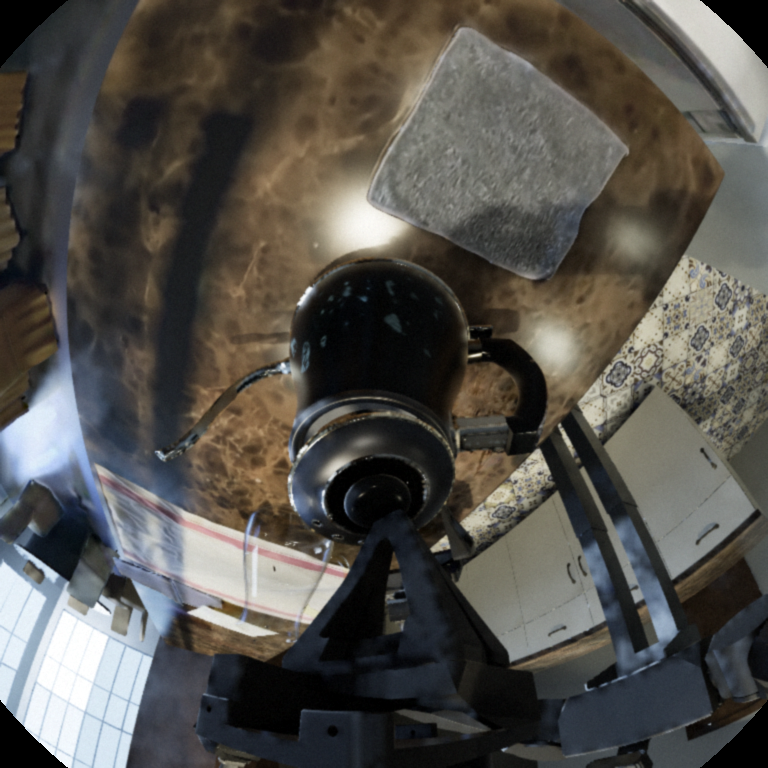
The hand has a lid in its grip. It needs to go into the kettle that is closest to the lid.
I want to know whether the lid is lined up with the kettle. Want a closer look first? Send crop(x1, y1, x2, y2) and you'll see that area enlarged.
crop(220, 280, 480, 540)
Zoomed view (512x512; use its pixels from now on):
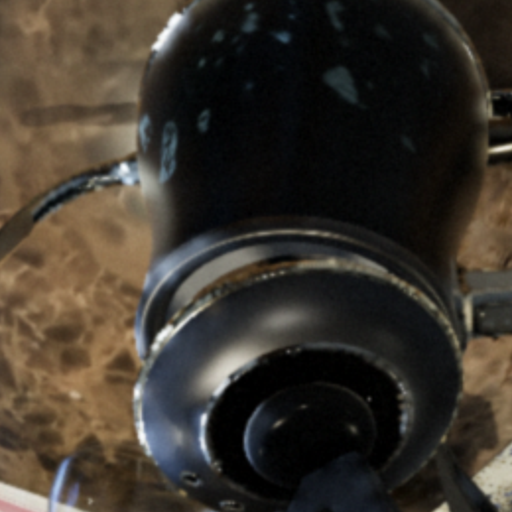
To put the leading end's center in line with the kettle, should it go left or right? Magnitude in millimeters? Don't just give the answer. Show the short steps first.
Leading end at (294,375), kettle at (295,360)
Gap along the axis ≈ 14.4 mm
Pushed straight in, it lands at (297,336)
Its miss has a component of 0.5 px right
Scale that way ≈ 3.66 px/mm
Offset = 0.5 / 3.66 = 0.1 mm
Answer: 0.1 mm left
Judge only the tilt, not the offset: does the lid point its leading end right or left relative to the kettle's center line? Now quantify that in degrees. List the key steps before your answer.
Leading end at (294,375)
20 mm back along its center line: (307,426)
If it were straight, that would be at (290,438)
The difference has a component of 16.5 px right
At about 4.35 px/mm, that's 16.5 / 4.35 = 3.8 mm
Its back end leans asin(3.8 / 20) = 11° that way, so its leading end points left
Answer: 11° left
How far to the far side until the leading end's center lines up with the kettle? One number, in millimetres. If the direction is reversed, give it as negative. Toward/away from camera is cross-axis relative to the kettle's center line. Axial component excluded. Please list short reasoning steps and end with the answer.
Leading end at (294,375), kettle at (295,360)
Gap along the axis ≈ 14.4 mm
Pushed straight in, it lands at (297,336)
Its miss has a component of 24.4 px to the near side
Scale that way ≈ 2.55 px/mm
Offset = 24.4 / 2.55 = 9.6 mm
Answer: 9.6
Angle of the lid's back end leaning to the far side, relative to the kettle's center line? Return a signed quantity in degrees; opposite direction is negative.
-12
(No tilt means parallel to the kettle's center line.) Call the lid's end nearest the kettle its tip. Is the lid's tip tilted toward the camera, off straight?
No.
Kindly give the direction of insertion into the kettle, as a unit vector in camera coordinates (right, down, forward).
[0.02, -0.55, 0.84]
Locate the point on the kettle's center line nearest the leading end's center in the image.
(292,399)
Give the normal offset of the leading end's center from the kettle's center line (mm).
9.6
